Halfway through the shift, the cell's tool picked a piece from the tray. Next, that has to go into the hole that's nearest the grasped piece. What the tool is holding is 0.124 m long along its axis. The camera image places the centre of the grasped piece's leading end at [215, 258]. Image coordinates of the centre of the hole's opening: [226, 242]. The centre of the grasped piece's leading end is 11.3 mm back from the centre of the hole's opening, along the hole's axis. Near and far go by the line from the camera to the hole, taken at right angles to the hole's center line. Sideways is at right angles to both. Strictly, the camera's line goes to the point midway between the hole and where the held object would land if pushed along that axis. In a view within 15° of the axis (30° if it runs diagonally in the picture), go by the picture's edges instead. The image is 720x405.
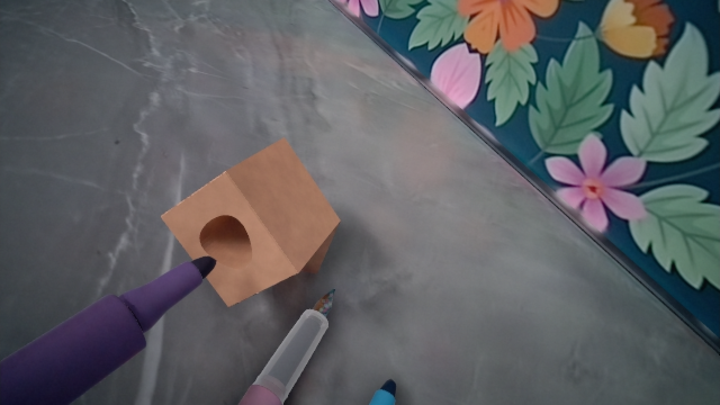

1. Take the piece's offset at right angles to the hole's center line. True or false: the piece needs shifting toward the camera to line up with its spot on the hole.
False
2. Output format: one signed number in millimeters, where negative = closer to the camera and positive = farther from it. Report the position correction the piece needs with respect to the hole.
3.8
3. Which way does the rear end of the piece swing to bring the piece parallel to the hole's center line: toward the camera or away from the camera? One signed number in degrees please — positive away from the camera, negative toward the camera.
-21
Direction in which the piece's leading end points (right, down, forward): [0.58, -0.46, 0.67]
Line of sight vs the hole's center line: 43 degrees
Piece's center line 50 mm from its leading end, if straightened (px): [56, 394]
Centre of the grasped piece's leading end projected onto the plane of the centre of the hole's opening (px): [237, 240]
